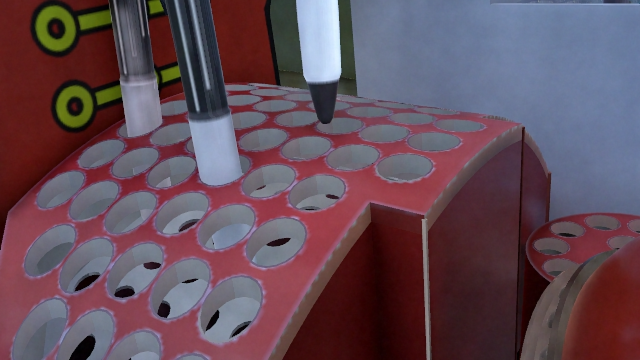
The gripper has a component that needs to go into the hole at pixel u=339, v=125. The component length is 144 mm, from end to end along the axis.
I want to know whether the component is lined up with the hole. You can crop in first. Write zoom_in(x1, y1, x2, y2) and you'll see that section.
zoom_in(270, 0, 470, 200)
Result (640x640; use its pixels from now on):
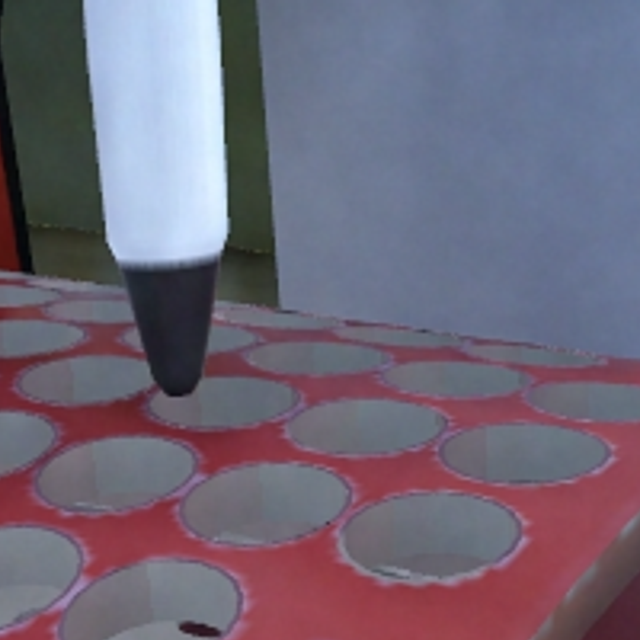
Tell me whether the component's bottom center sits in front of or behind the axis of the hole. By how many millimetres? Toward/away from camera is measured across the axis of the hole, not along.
In front, 5.3 mm
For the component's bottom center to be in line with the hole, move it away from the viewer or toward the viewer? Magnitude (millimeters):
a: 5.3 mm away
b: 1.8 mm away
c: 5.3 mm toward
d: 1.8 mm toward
a
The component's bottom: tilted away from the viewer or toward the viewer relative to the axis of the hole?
Toward
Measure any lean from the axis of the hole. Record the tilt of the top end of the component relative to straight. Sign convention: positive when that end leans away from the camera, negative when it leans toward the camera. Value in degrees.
6.4°
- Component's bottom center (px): (179, 393)
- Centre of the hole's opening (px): (222, 402)
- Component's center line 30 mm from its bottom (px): (152, 30)
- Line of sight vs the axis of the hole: 71.0°
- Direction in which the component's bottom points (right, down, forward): [0.08, 0.95, 0.30]
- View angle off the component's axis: 77.7°
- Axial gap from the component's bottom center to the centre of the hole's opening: 2.9 mm
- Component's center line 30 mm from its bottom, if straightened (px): (150, 34)
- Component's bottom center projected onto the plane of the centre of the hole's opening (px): (181, 425)
